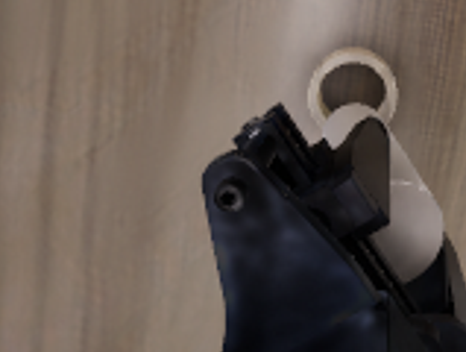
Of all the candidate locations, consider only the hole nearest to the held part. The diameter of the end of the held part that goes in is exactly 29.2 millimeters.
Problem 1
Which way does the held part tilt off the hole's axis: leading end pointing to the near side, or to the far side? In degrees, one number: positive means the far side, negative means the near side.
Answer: 3.4

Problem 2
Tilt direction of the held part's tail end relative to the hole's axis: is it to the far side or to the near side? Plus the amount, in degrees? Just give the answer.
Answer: Near side, 3.4°

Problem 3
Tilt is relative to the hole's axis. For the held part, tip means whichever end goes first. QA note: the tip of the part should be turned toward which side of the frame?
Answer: Right

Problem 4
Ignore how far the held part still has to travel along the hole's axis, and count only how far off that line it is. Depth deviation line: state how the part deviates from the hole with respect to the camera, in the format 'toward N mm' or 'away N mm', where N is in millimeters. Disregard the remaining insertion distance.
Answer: away 17 mm

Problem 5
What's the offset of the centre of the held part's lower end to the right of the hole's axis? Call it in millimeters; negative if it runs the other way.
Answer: 1
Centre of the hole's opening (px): (352, 97)
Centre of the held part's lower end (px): (354, 135)
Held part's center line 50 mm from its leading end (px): (370, 177)
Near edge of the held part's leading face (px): (355, 103)
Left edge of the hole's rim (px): (316, 96)

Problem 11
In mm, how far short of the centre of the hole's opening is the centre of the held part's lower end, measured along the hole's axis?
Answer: Hard to tell from this far: roughly 0 to 19 mm. A closer look would settle it.
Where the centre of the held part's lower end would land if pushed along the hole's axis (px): (354, 133)
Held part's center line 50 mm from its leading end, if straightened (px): (352, 185)
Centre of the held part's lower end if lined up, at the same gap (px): (352, 99)
